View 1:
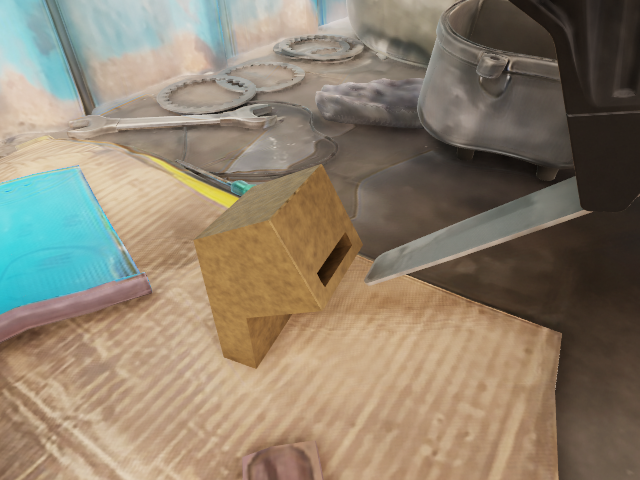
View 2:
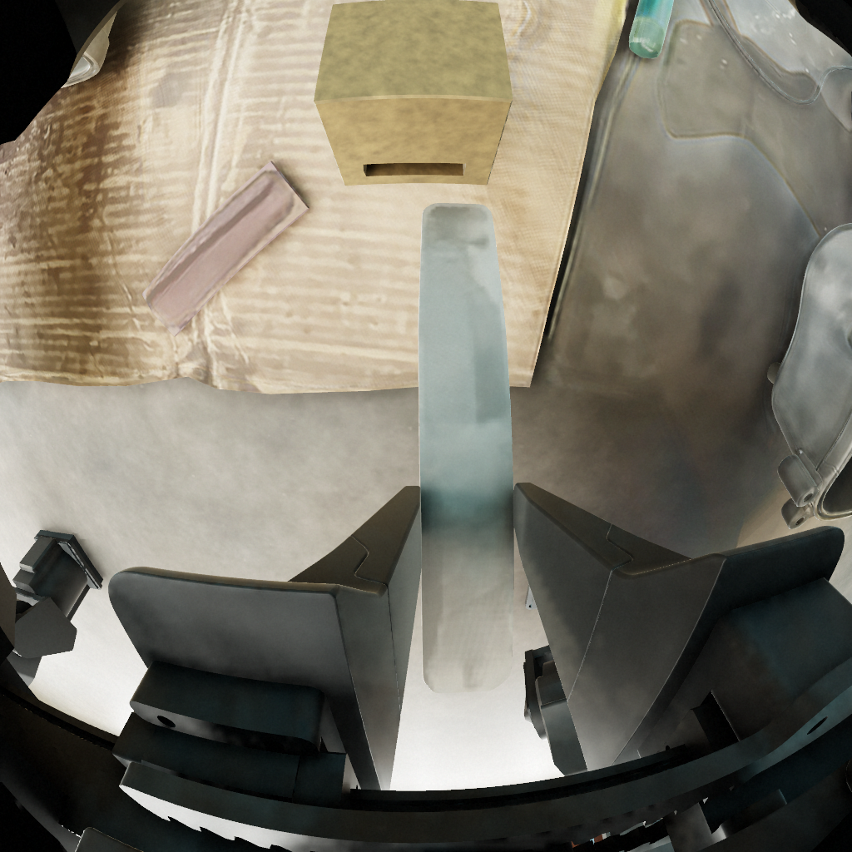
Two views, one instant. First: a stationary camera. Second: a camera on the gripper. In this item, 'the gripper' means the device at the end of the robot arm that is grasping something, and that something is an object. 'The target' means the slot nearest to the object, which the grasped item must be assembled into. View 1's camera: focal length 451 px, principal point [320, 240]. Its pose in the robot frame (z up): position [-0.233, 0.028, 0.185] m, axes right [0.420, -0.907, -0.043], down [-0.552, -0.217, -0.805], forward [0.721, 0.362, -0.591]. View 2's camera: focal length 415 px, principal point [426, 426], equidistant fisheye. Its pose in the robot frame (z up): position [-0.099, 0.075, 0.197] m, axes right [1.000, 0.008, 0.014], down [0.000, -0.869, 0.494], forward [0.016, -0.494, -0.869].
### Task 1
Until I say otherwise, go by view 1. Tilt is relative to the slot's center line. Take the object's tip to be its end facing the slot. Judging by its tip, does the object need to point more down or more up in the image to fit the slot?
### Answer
up
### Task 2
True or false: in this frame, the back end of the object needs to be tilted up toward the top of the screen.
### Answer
False
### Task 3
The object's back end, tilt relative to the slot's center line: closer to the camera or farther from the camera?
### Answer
closer
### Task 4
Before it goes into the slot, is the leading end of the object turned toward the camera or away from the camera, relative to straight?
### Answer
away
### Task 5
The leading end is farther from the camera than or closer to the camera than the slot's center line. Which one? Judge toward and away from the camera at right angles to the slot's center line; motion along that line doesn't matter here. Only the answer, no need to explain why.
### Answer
farther
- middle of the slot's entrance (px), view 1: [335, 258]
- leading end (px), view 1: [370, 270]
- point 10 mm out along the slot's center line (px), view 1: [355, 254]
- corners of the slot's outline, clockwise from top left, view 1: [345, 231], [352, 244], [324, 287], [316, 273]
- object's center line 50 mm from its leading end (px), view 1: [472, 233]
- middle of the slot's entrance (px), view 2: [414, 169]
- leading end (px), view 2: [457, 204]
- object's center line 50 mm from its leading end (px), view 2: [464, 343]
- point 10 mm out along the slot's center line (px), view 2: [414, 197]
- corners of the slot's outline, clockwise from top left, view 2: [361, 164], [466, 163], [464, 175], [365, 176]
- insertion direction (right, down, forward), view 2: [0.00, -1.00, -0.05]
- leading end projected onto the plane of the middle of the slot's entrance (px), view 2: [457, 197]
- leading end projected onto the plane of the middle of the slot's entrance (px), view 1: [364, 271]
